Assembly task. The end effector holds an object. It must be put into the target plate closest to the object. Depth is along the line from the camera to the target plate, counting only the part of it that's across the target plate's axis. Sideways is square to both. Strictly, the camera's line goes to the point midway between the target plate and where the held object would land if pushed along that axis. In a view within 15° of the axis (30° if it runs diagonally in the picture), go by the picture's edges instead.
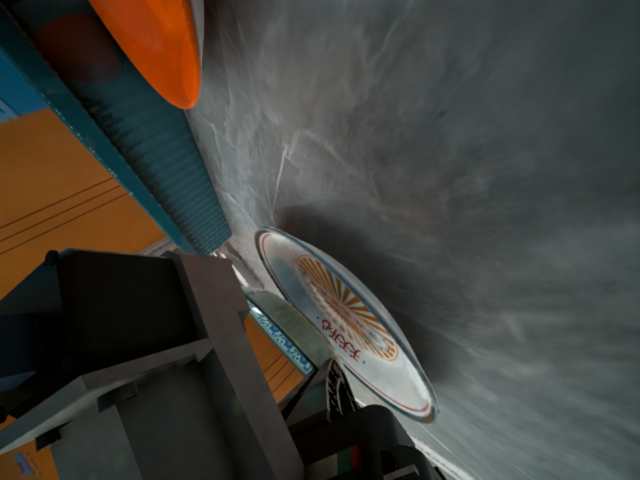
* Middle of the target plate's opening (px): (325, 322)
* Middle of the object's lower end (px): (306, 328)
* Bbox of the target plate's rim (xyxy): [255, 231, 432, 420]
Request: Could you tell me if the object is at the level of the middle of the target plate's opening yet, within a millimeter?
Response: No
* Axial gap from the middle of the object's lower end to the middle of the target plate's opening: 10 mm
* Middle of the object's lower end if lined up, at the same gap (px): (316, 331)
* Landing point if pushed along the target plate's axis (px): (314, 321)
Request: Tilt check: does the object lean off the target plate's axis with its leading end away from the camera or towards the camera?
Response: Away
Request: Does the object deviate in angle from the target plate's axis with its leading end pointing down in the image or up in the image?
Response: Up
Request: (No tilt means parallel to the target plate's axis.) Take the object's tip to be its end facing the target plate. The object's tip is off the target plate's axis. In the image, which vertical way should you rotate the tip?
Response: Down
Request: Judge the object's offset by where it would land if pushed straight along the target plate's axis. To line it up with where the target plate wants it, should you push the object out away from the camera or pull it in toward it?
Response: Pull in
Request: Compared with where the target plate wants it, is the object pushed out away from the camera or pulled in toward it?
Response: Pushed out
